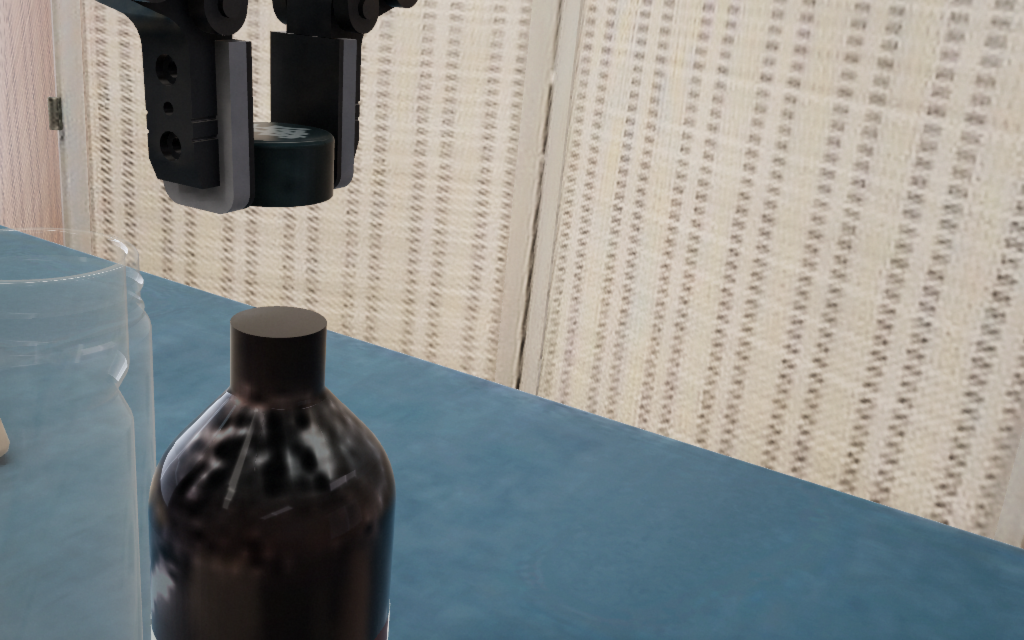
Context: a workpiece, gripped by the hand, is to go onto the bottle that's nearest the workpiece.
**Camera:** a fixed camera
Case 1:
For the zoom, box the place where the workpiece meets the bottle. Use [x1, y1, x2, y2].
[120, 120, 430, 430]
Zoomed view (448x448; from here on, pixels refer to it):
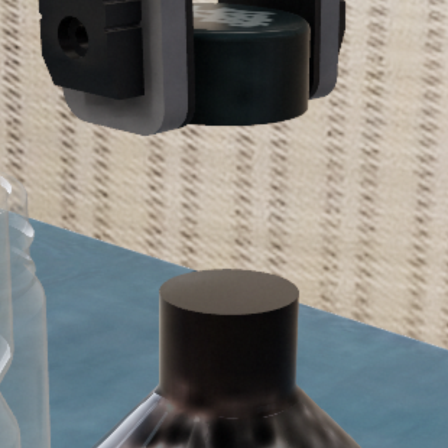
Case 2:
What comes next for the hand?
Shift the workpiece 2 mm right. Then guide it straight on.
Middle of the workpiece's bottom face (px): (218, 105)
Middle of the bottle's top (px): (229, 290)
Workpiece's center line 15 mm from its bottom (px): (217, 15)
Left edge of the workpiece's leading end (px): (125, 102)
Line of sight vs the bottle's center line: 70°
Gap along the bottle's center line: 33 mm
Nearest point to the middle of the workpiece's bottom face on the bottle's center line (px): (232, 105)
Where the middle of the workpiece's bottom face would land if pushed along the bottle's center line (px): (216, 291)
